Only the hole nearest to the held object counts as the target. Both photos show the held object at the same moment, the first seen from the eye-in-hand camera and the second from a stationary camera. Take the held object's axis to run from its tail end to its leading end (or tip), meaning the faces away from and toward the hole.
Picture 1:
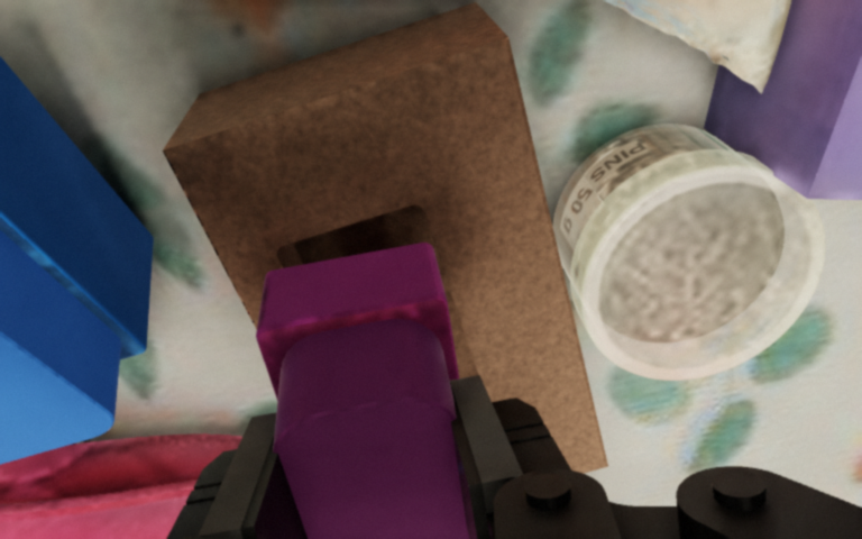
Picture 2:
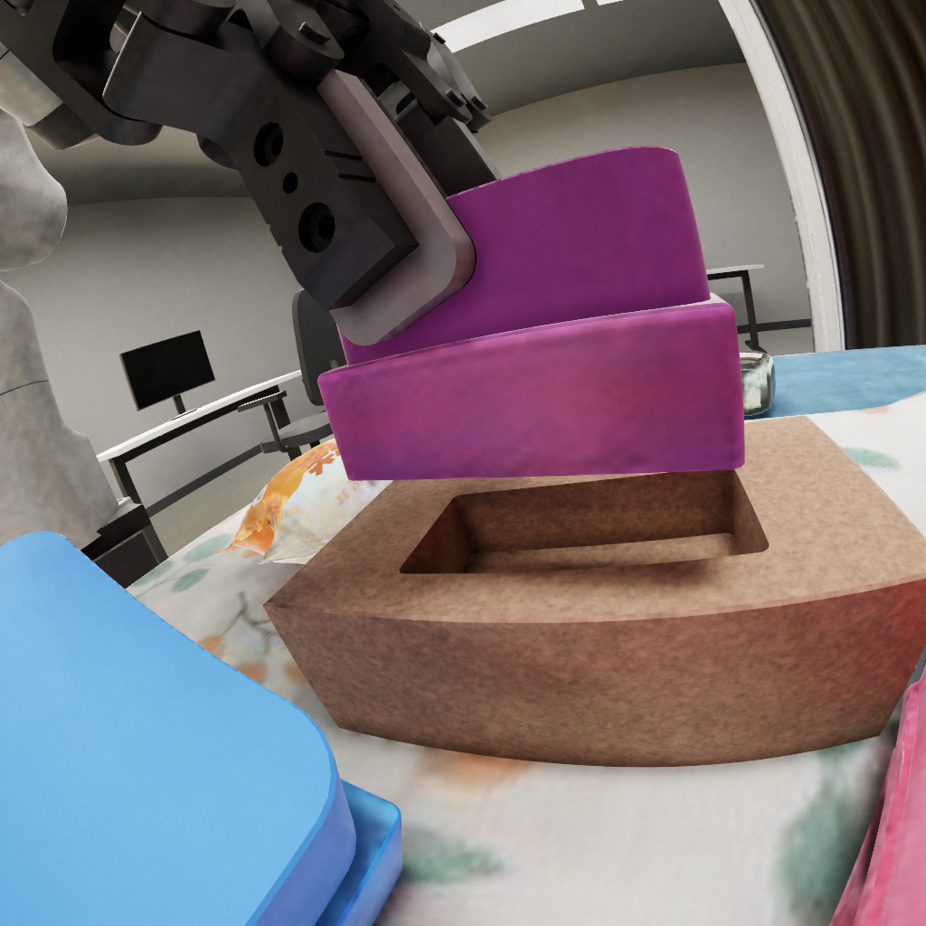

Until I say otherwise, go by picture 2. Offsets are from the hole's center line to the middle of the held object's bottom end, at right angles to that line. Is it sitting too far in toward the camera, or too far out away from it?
Too far in toward the camera

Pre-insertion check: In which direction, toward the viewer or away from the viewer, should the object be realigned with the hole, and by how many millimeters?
Away from the viewer, 2.6 mm

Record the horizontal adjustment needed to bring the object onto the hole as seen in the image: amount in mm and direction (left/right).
3.9 mm right

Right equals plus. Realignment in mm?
3.9 mm
